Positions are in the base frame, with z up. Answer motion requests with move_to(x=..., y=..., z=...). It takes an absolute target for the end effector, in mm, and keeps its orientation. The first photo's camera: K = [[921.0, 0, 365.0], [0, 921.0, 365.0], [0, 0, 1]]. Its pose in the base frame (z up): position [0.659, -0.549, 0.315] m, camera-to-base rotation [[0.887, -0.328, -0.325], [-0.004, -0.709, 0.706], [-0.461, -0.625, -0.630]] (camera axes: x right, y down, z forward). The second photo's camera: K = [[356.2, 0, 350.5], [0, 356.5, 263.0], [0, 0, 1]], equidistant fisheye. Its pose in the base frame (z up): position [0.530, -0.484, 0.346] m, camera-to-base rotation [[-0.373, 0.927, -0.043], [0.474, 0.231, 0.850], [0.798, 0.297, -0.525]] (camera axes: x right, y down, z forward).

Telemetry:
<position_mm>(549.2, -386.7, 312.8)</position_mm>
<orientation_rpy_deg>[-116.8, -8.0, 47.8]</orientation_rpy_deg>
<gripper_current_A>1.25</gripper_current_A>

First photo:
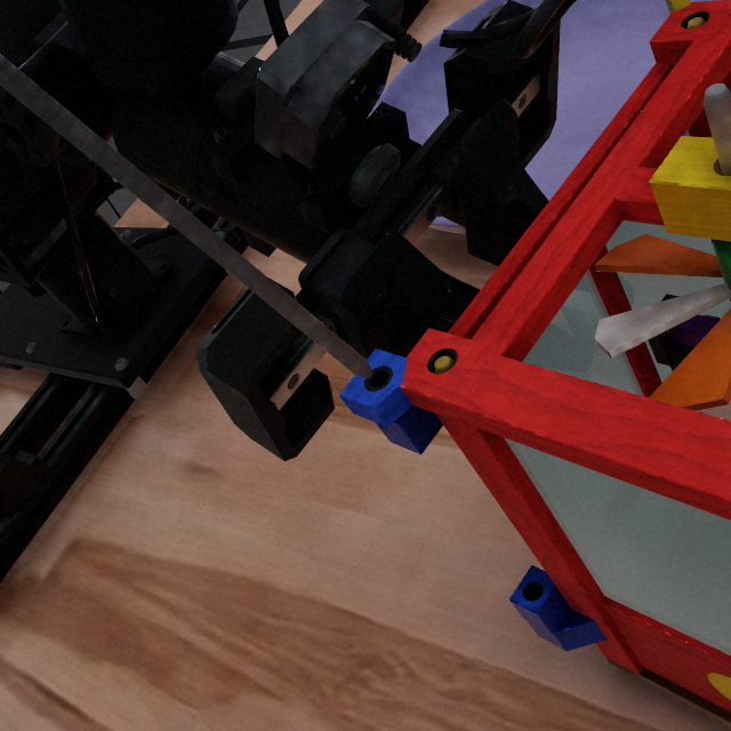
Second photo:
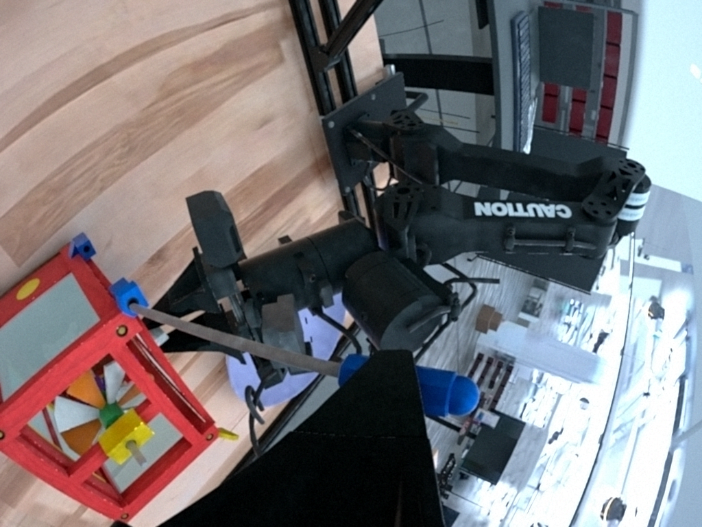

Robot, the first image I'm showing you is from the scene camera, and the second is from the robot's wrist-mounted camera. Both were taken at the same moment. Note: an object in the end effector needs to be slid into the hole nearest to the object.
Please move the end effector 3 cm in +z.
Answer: move_to(x=549.2, y=-386.7, z=342.8)
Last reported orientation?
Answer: [-116.8, -8.0, 47.8]
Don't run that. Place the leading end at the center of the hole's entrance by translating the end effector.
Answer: move_to(x=549.0, y=-383.6, z=308.0)
